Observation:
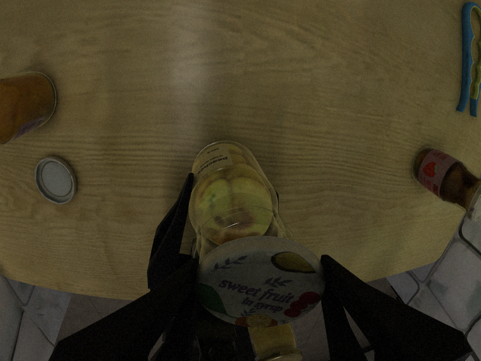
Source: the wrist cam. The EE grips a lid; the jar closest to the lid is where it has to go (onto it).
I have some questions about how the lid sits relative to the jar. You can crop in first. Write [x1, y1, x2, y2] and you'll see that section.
[130, 161, 330, 361]
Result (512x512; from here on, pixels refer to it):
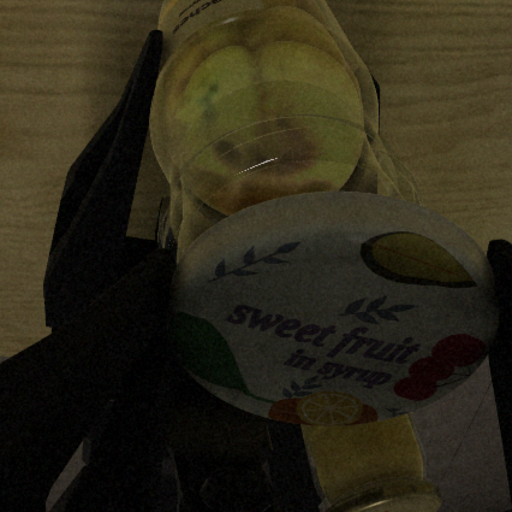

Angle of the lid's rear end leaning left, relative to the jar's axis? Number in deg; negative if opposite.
11.6

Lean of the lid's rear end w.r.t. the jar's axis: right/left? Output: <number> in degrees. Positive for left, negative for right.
11.6

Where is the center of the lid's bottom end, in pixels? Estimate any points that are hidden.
(332, 313)

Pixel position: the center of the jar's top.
(299, 261)

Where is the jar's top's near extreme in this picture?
(270, 157)

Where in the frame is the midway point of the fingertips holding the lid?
(331, 272)

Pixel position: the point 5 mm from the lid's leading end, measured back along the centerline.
(332, 334)

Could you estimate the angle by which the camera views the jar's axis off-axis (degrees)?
46.7°

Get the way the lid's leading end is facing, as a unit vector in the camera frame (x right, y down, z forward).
[0.05, -0.44, 0.90]

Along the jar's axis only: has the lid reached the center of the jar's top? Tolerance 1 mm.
No

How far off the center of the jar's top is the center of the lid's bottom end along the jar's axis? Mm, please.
15 mm

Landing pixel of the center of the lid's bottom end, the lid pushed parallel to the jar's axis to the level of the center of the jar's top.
(316, 256)

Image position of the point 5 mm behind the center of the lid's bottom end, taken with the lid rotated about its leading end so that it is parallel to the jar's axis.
(338, 333)
